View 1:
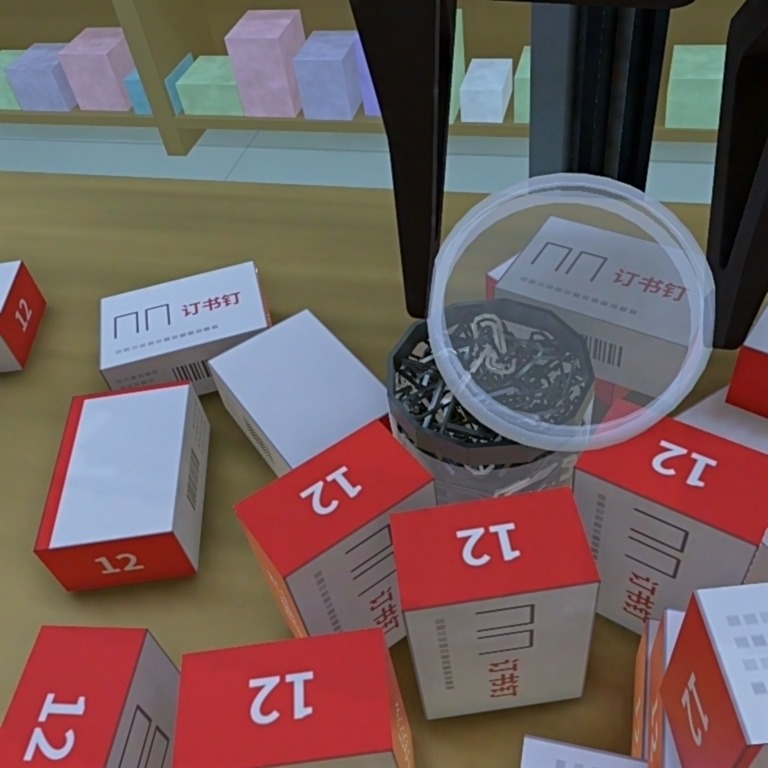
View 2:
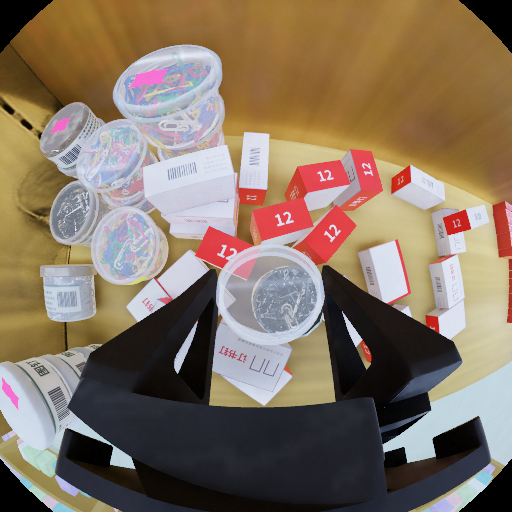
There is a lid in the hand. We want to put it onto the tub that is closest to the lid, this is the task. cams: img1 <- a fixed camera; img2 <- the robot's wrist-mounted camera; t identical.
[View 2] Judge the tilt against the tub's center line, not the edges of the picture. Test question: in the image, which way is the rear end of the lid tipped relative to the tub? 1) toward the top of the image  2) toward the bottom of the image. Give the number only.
1
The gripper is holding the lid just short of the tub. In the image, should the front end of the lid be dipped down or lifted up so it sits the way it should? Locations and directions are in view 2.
up
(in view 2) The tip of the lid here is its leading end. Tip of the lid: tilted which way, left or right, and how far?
6° to the right
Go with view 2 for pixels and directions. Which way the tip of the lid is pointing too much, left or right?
It points too much to the right.
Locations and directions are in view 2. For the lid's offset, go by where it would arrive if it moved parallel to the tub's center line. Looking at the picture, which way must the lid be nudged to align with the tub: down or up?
Down
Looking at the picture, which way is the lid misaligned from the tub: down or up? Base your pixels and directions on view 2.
Up
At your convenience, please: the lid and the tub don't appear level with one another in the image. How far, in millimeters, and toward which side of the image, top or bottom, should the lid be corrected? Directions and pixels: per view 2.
Toward the bottom, 7.6 mm
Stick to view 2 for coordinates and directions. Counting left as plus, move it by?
-17.0 mm
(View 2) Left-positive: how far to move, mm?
-17.0 mm
